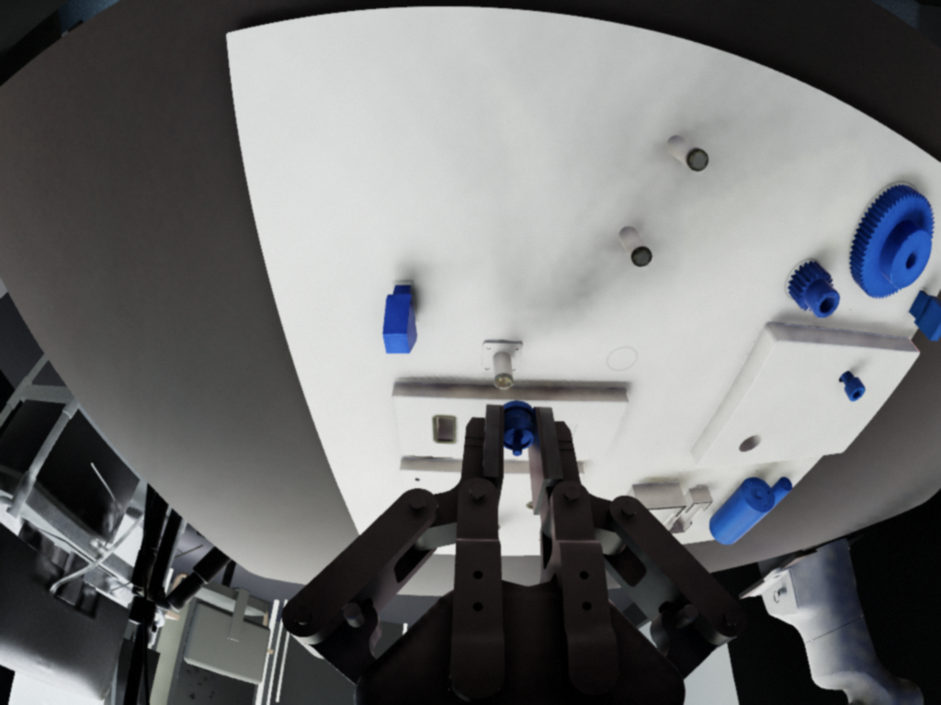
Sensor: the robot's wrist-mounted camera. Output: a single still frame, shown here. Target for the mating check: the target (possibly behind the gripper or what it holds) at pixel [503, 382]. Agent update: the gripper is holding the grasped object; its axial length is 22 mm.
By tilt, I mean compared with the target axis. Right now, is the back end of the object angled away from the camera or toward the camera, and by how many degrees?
Toward the camera, 6 degrees
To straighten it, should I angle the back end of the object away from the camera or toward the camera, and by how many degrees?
Away from the camera, 6 degrees
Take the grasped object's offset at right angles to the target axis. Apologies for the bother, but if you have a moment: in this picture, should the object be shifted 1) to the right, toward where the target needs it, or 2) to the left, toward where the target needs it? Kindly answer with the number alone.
2
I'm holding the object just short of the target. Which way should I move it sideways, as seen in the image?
Left.
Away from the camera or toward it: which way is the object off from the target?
away
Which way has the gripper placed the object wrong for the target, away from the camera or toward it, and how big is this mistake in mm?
Away from the camera, 3.2 mm.
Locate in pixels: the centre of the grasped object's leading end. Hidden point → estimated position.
(516, 412)
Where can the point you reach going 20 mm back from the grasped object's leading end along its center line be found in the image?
(517, 449)
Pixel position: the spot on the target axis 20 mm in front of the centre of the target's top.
(506, 419)
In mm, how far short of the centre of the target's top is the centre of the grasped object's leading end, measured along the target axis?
14.0 mm
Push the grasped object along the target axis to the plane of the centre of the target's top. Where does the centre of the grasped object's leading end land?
(514, 387)
